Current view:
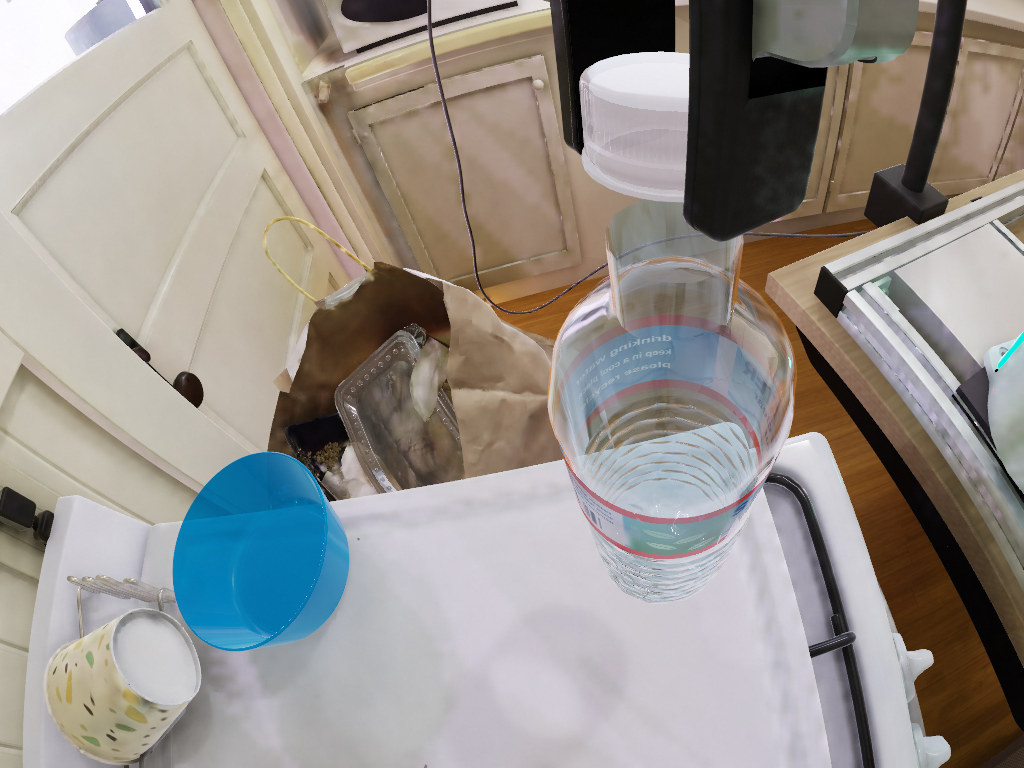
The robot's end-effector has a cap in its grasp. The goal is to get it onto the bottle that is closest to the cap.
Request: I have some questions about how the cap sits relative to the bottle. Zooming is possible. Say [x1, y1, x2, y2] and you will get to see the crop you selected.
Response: [510, 0, 840, 330]
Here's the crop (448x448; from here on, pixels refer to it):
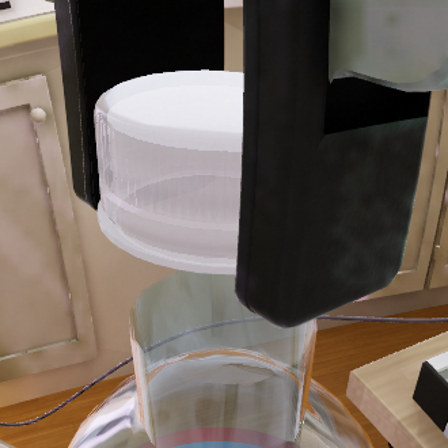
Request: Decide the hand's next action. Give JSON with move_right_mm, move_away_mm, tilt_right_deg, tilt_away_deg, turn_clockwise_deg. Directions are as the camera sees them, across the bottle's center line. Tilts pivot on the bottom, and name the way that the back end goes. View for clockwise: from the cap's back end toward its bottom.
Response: {"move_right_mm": 0.4, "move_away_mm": -3.5, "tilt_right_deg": -3, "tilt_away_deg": -5, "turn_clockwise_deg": 0}
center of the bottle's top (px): (222, 317)
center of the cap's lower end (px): (215, 214)
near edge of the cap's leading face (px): (218, 275)
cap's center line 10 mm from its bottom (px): (215, 137)
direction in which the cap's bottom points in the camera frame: [0.16, 0.61, 0.77]
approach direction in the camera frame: [0.24, 0.55, 0.80]
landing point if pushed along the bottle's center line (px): (219, 300)
